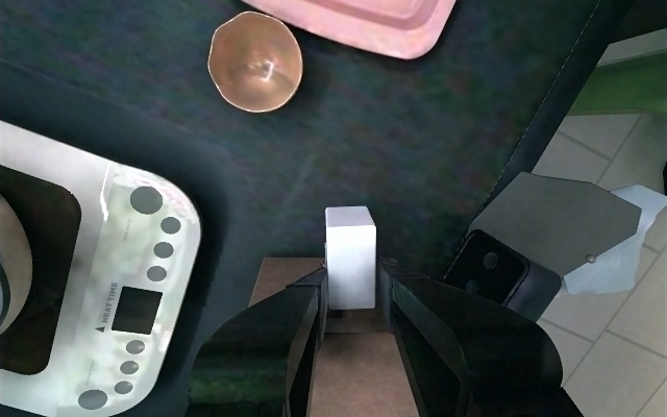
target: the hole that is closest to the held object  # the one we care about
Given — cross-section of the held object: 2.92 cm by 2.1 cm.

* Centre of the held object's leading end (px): [349, 292]
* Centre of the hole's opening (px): [326, 300]
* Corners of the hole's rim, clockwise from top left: [302, 285], [345, 285], [353, 318], [302, 318]
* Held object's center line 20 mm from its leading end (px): [349, 251]
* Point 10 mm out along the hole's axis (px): [326, 280]
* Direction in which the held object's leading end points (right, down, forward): [0.03, 0.96, 0.28]
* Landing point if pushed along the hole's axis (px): [349, 302]
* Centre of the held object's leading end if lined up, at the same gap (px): [326, 290]
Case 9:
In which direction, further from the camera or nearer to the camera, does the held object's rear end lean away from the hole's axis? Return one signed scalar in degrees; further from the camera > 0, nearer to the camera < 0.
-3
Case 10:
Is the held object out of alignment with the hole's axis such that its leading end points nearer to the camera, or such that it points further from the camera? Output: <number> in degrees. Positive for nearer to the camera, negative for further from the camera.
-3
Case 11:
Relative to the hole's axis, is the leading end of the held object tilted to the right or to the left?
Right
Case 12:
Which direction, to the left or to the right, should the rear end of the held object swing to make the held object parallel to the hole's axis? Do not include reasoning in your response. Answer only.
Right
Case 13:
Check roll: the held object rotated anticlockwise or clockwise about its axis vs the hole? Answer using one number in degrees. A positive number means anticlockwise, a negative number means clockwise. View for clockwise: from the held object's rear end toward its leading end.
-2
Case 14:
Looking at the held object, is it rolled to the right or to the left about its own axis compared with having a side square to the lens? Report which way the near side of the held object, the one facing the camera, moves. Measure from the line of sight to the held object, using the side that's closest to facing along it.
Right
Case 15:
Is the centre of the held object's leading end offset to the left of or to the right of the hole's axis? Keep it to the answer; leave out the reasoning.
Right
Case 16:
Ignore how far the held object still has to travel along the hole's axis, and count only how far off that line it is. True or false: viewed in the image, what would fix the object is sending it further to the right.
False
